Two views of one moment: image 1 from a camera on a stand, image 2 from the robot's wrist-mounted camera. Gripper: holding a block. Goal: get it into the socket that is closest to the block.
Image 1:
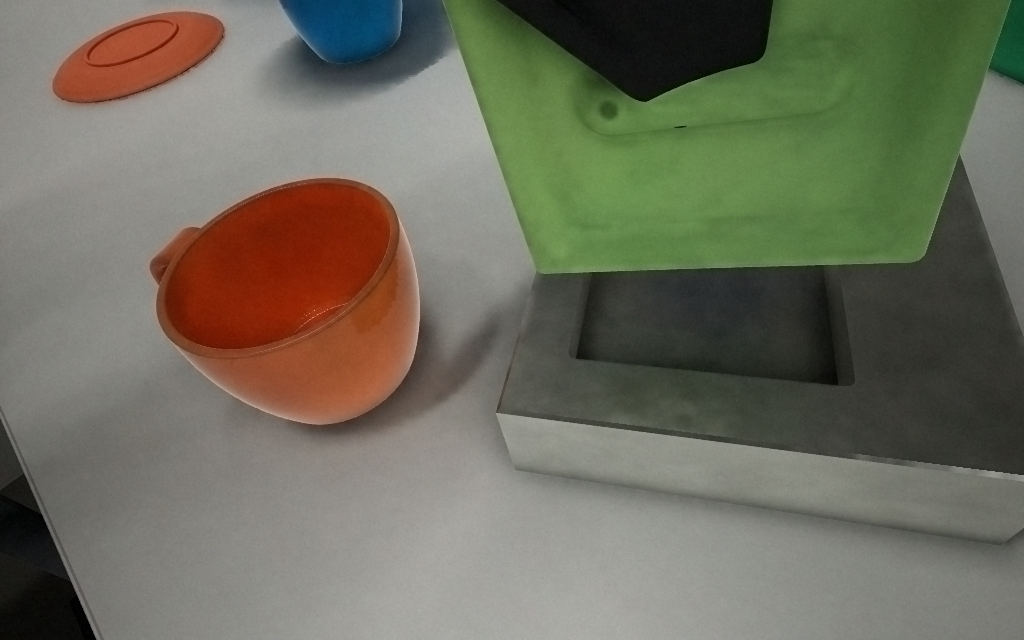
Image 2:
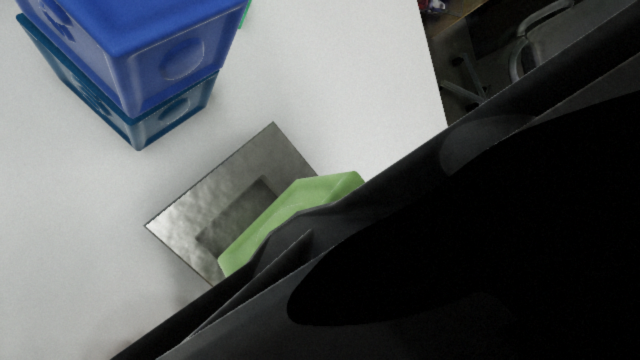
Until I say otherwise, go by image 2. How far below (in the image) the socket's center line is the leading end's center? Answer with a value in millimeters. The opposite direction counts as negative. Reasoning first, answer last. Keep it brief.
Leading end at (295, 251), socket at (262, 234)
Gap along the axis ≈ 37.4 mm
Pushed straight in, it lands at (269, 246)
Its miss has a component of 10.9 px down in the image
Scale that way ≈ 1.63 px/mm
Offset = 10.9 / 1.63 = 6.7 mm
Final answer: 6.7

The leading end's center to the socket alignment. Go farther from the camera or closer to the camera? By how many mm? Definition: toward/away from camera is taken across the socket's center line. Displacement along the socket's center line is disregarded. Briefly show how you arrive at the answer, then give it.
Image 2: leading end at (295, 251), socket at (262, 234)
Image 1: leading end at (710, 160), socket at (706, 272)
Let g be the gap along the axis, d the offset away from image 2's camera, and s the offset downward in image 2
s ≈ 6.7 mm
In image 2 it looks 17.8 mm out along the axis: 0.33 g + 0.94 d - 0.06 s = 17.8
In image 1 it looks 19.5 mm out along the axis: 0.69 g - 0.58 d - 0.43 s = 19.5
Solving: g = 37.6 mm, d = 6.2 mm
Final answer: closer, 6.2 mm

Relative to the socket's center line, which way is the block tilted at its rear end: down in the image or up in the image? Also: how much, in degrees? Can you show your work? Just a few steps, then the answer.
Leading end at (295, 251)
10 mm back along its center line: (303, 255)
If it were straight, that would be at (304, 253)
The difference has a component of 2.3 px down in the image
At about 2.16 px/mm, that's 2.3 / 2.16 = 1.1 mm
Its rear end leans asin(1.1 / 10) = 6° that way, so its leading end points up in the image
Final answer: down, 6 deg

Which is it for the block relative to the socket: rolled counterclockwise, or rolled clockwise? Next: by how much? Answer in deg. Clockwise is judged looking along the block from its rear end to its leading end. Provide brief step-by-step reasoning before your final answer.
Across its leading end, its midline runs from (256, 296) to (328, 213)
Matched to the socket, that would run from (256, 295) to (329, 213)
So it's rolled about 1° counterclockwise
Final answer: counterclockwise, 1 deg

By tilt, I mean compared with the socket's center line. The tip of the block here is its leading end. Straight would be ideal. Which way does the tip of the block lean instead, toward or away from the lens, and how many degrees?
Away from the lens, 3°

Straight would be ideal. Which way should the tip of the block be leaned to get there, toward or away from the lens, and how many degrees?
Toward the lens, 3°

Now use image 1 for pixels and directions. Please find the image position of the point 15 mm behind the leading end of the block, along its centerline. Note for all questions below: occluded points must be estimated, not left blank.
(708, 81)

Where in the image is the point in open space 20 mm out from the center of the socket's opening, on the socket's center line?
(715, 204)

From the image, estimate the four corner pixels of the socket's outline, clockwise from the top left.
(601, 191), (830, 197), (855, 387), (564, 357)

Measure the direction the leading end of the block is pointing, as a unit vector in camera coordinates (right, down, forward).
[0.27, 0.62, 0.74]

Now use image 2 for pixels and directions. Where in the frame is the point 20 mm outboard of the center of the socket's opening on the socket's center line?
(274, 235)

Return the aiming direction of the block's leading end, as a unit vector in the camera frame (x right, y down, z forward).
[-0.46, 0.05, 0.88]

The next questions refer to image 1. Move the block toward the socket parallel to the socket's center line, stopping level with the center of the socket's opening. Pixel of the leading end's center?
(694, 300)

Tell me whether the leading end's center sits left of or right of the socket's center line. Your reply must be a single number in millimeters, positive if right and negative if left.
-1.8

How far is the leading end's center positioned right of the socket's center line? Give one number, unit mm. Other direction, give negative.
-1.8
